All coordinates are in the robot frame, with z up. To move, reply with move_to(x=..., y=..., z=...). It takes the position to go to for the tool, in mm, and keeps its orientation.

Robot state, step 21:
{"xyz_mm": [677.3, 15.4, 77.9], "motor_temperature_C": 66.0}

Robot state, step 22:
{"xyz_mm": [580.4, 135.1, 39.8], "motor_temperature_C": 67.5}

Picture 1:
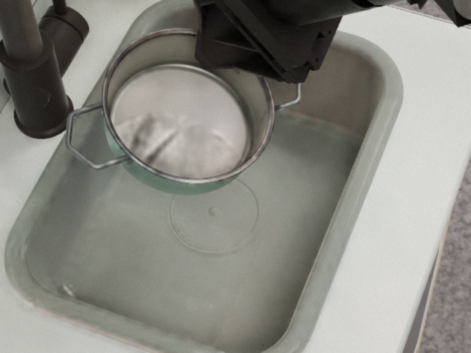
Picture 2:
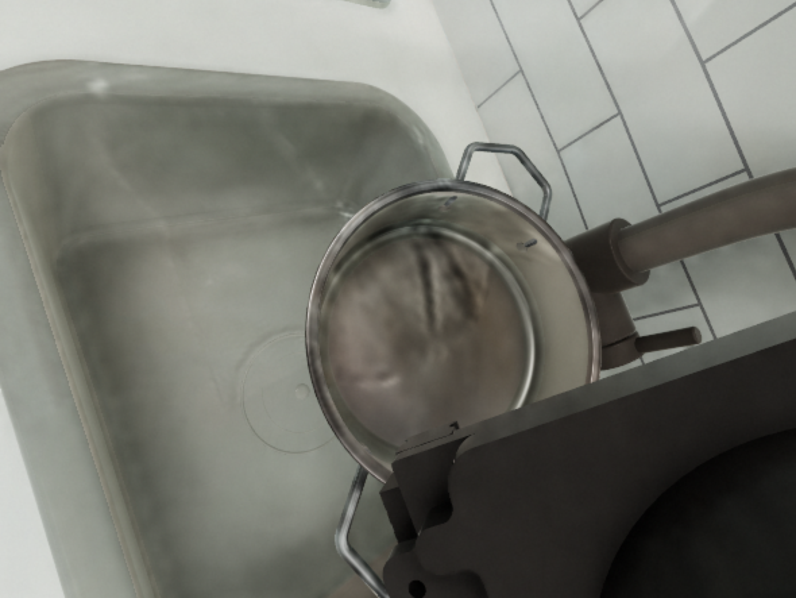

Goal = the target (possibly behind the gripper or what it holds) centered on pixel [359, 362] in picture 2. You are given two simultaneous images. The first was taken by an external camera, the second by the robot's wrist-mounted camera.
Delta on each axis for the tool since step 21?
[-96.9, 119.7, -38.1]

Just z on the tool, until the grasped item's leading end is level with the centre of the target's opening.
move_to(x=580.4, y=135.1, z=17.0)

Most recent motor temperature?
67.5 C
